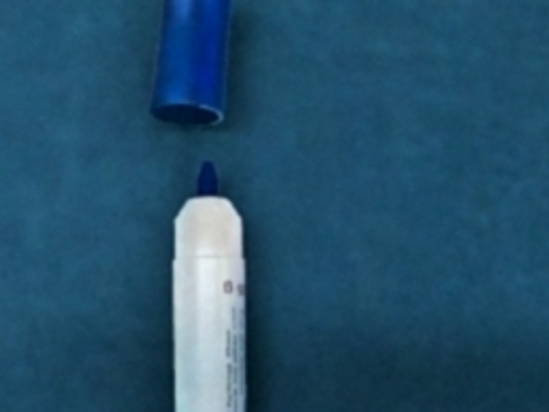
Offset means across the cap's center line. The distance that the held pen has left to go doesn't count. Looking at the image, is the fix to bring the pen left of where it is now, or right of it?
The fix is to bring it left.

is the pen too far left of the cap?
no

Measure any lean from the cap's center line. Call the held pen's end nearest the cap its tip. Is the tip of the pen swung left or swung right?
It's swung left.
